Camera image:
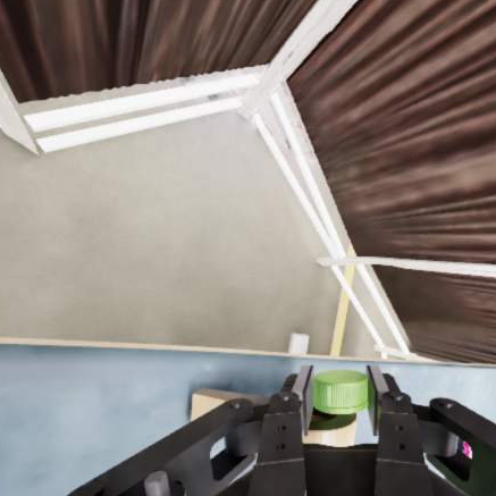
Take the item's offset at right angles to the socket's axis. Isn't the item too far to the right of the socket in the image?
Yes
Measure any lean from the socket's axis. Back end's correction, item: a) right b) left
a
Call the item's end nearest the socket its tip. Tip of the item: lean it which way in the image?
Left
